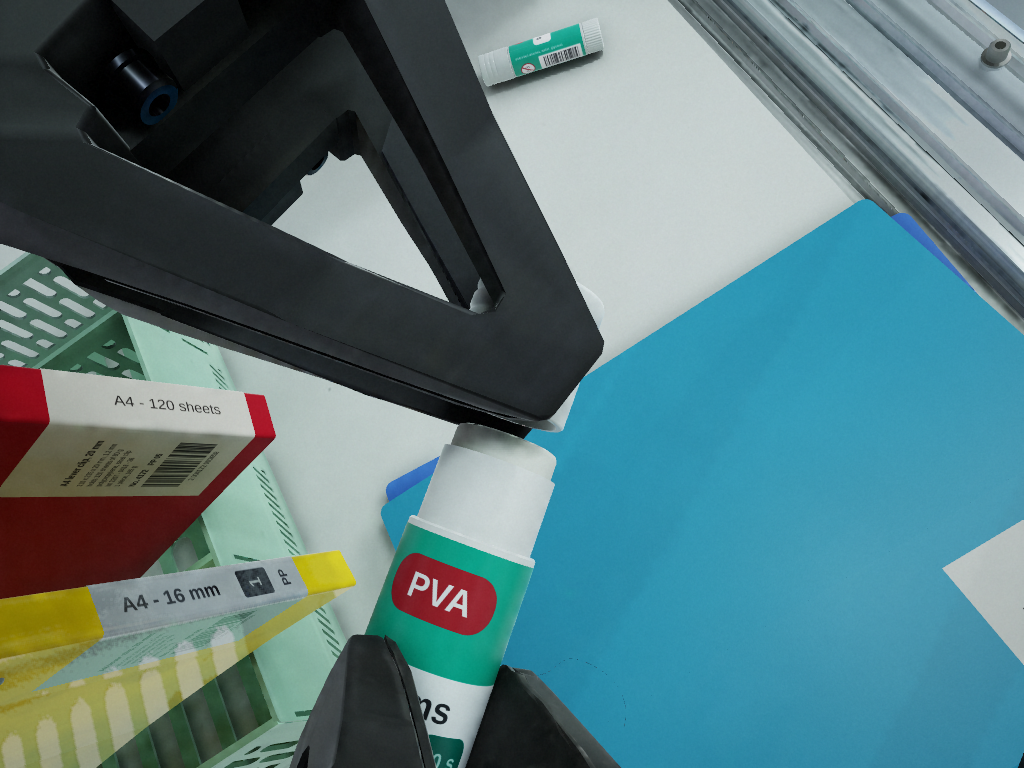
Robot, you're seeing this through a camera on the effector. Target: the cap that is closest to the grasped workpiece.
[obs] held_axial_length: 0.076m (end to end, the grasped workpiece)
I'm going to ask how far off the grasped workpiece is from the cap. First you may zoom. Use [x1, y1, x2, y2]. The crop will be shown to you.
[230, 270, 720, 760]
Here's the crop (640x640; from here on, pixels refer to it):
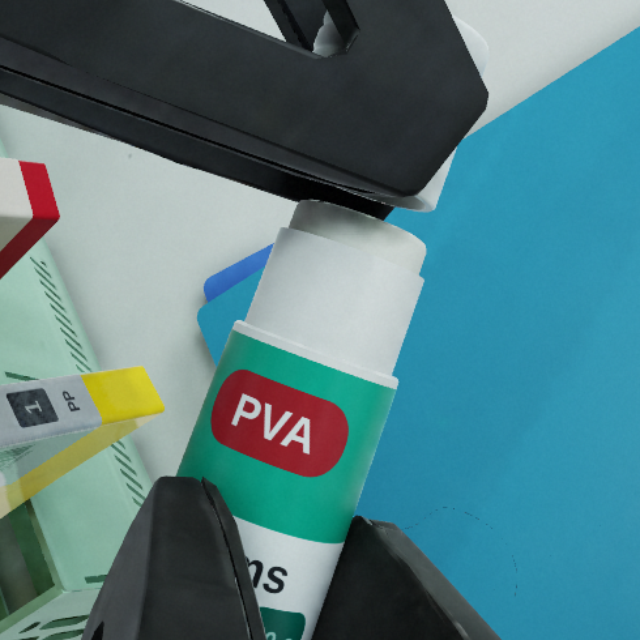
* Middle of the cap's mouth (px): (352, 180)
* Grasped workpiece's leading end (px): (363, 221)
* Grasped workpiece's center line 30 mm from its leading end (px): (269, 481)
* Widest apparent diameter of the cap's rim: 156 px
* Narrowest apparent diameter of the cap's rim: 24 px
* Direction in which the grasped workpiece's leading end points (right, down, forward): [0.34, -0.92, 0.19]
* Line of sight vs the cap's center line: 81.4°

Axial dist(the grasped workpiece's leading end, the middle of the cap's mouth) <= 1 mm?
No
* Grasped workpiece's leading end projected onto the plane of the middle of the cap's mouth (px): (375, 190)

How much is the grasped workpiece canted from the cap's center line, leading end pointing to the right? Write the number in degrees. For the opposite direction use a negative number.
-0.4

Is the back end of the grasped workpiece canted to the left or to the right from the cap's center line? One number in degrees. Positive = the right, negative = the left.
0.4

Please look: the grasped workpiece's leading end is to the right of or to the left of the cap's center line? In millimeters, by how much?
Right, 3 mm

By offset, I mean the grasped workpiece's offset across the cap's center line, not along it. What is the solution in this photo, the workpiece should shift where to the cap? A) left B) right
A

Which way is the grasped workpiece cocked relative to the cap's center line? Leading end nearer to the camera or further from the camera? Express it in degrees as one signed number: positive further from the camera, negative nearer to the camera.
0.2
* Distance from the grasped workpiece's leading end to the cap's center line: 3 mm
